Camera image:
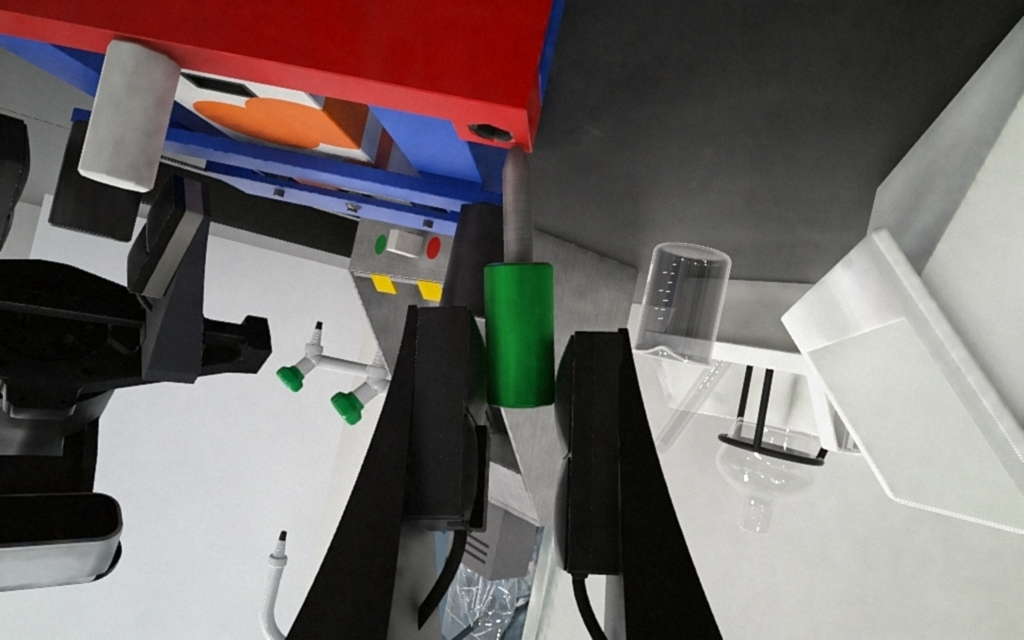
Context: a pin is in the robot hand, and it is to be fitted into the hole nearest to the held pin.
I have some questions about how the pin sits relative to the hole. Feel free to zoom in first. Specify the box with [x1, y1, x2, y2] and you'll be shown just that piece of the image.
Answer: [460, 110, 650, 300]
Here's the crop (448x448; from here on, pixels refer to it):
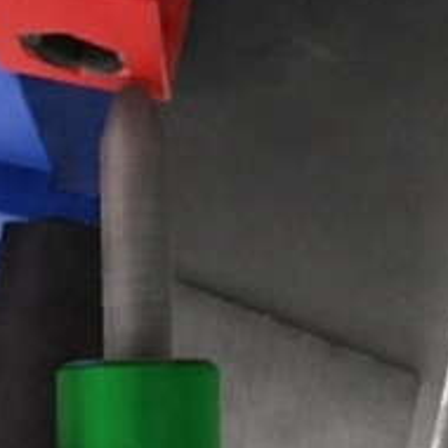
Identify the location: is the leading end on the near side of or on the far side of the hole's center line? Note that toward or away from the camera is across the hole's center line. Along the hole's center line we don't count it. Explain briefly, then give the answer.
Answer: Leading end at (133, 87), hole at (73, 55)
Gap along the axis ≈ 0.7 mm
Pushed straight in, it lands at (135, 79)
Its miss has a component of 8.9 px to the far side
Scale that way ≈ 3.55 px/mm
Offset = 8.9 / 3.55 = 2.5 mm
Answer: Far side
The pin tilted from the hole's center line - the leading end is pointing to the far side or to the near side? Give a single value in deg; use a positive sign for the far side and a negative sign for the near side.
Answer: -2
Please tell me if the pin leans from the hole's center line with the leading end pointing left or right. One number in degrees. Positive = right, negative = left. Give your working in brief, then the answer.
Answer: Leading end at (133, 87)
30 mm back along its center line: (140, 431)
If it were straight, that would be at (59, 422)
The difference has a component of 81.6 px right
At about 11.46 px/mm, that's 81.6 / 11.46 = 7.1 mm
Its rear end leans asin(7.1 / 30) = 14° that way, so its leading end points left
Answer: -14
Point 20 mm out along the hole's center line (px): (22, 283)
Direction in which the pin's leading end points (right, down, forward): [-0.02, -1.00, -0.03]
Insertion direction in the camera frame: [0.21, -0.98, 0.03]
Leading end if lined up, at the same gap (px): (71, 63)
